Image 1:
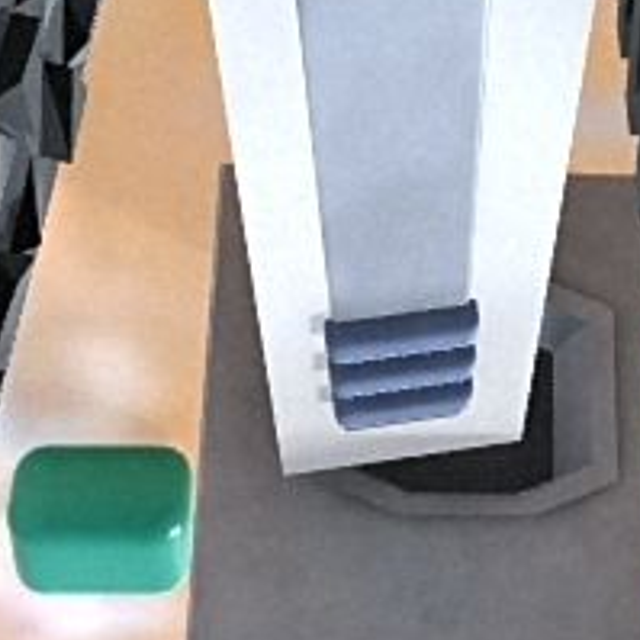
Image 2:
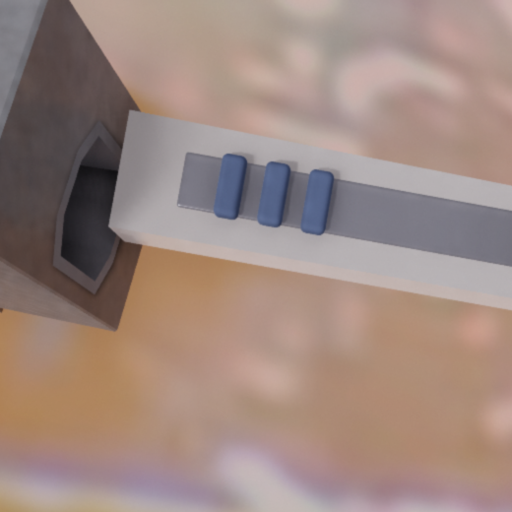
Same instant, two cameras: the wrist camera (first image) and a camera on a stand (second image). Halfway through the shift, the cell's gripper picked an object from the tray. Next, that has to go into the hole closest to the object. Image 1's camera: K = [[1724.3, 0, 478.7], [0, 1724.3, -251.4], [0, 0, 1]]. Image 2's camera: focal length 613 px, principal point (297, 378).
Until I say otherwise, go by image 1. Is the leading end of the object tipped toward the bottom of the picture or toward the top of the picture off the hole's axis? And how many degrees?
11.9° down

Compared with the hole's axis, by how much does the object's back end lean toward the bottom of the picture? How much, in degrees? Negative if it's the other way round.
-11.9

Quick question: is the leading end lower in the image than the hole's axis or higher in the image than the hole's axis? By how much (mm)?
0.7 mm lower

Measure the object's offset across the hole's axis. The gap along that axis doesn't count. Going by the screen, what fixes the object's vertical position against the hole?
Bring it higher

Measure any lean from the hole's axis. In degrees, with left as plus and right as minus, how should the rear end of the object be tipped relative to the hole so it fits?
-3.9°

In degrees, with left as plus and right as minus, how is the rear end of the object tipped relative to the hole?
+3.9°
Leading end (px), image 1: (395, 394)
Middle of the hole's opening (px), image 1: (467, 390)
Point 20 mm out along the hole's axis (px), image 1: (492, 364)
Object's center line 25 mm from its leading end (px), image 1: (392, 282)
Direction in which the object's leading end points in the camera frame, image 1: [-0.03, 0.61, 0.79]
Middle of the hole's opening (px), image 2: (96, 211)
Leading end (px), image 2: (126, 178)
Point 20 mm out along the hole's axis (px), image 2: (207, 229)
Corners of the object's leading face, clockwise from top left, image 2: (129, 109), (143, 135), (124, 241), (108, 226)
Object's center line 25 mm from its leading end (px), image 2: (274, 205)
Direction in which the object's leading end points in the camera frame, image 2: [-0.99, -0.17, -0.02]
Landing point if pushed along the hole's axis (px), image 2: (105, 175)
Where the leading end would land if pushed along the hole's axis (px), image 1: (392, 398)
